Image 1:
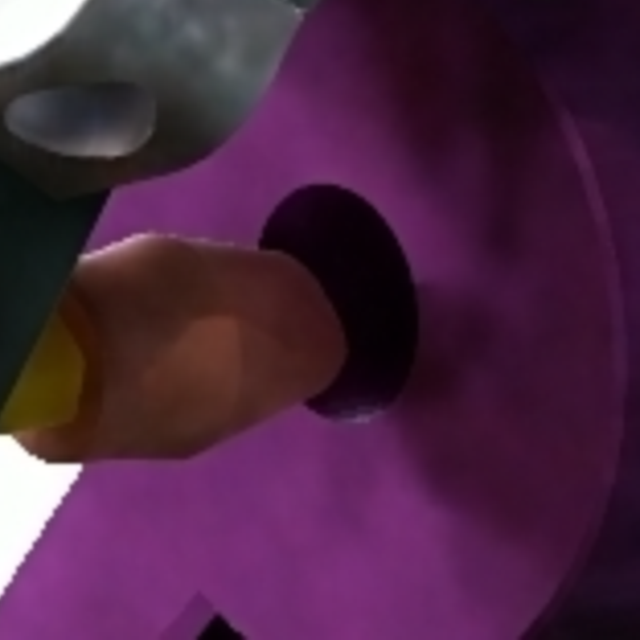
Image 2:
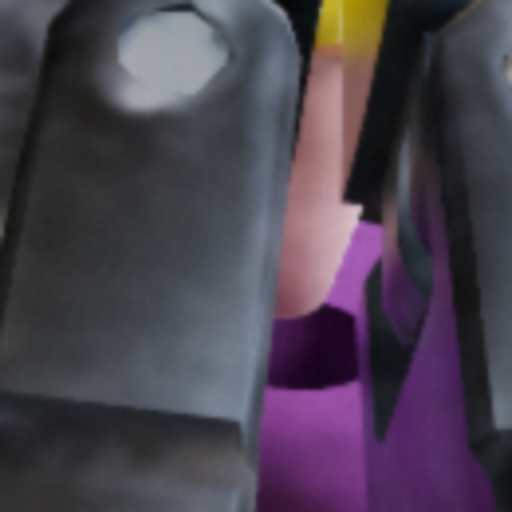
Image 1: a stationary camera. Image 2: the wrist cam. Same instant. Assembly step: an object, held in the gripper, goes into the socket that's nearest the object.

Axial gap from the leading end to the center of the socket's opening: 2.7 mm
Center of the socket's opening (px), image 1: (334, 303)
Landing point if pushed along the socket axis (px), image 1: (352, 312)
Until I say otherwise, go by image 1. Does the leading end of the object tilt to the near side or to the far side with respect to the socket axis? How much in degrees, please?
0°
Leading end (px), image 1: (320, 318)
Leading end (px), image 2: (268, 305)
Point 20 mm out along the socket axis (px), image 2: (314, 93)
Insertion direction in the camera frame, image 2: [-0.11, 0.95, 0.28]
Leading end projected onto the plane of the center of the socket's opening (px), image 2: (264, 337)
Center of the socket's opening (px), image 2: (285, 340)
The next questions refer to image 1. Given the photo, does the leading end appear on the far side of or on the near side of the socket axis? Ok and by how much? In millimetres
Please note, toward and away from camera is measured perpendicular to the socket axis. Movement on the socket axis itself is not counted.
Near side, 1.4 mm
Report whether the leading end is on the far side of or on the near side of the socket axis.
Near side
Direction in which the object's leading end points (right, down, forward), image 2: [-0.11, 0.95, 0.30]
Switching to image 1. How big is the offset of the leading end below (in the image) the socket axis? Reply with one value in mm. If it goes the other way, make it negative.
0.8
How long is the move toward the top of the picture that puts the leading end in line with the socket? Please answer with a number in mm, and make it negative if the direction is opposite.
0.8
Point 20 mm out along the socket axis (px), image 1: (88, 353)
